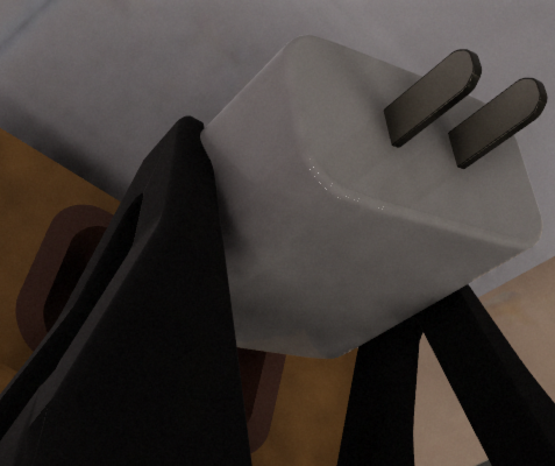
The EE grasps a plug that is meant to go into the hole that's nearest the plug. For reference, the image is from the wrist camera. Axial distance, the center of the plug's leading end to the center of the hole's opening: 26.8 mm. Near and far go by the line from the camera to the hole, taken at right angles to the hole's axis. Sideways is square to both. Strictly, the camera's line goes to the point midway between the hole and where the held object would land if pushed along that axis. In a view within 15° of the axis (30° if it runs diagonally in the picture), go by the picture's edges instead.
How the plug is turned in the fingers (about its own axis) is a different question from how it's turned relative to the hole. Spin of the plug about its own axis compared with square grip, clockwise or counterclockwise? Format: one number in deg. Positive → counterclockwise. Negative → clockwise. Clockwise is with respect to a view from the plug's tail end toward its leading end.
13
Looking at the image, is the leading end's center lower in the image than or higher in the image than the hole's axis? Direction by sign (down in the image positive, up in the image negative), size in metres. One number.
-0.0005
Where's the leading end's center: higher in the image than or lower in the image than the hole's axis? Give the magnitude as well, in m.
0.0005 m higher
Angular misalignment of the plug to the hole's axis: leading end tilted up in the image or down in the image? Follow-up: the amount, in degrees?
5° down
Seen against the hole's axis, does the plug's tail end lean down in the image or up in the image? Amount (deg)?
5° up
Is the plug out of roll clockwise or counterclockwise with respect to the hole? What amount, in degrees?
20° counterclockwise
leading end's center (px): [238, 282]
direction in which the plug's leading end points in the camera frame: [-0.55, 0.46, 0.70]
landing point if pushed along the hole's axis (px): [162, 327]
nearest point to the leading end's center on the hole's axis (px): [239, 285]
